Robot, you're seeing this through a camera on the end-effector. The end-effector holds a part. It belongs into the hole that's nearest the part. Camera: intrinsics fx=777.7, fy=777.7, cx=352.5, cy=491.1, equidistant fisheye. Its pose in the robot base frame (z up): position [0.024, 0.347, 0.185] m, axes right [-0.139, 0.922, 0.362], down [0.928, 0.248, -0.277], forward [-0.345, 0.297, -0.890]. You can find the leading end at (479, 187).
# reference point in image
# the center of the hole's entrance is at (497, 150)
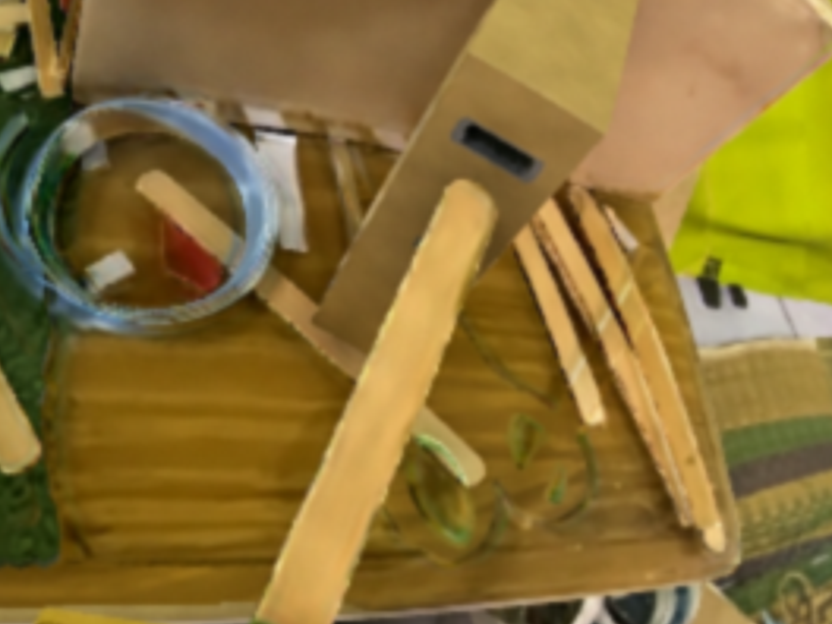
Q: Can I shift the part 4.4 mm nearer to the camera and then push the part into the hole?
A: Not yet. Swing the part's back end 6.1° nearer to the camera, pivoting on its leading end. Turn it 8.9° anticlockwise, as seen from its back end. Then make that move, and slide it straight in.
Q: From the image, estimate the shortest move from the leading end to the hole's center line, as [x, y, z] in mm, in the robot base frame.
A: [-0.1, -0.6, 4.3]
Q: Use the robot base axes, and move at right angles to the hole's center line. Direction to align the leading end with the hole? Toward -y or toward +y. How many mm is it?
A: 0.6 mm -y
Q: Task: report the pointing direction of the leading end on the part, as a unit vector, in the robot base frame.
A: [-0.97, 0.22, 0.11]
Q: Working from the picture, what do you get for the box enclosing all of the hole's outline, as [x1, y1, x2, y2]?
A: [457, 121, 537, 178]
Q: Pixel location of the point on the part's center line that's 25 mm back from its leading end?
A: (428, 303)
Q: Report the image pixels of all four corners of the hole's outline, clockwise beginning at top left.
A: (469, 121), (537, 161), (523, 178), (457, 140)
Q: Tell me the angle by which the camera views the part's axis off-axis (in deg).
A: 47.9
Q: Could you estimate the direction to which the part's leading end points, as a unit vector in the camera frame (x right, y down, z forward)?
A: [0.37, -0.88, 0.31]
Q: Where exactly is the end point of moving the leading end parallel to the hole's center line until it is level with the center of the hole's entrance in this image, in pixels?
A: (487, 167)
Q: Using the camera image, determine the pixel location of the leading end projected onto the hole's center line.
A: (489, 169)
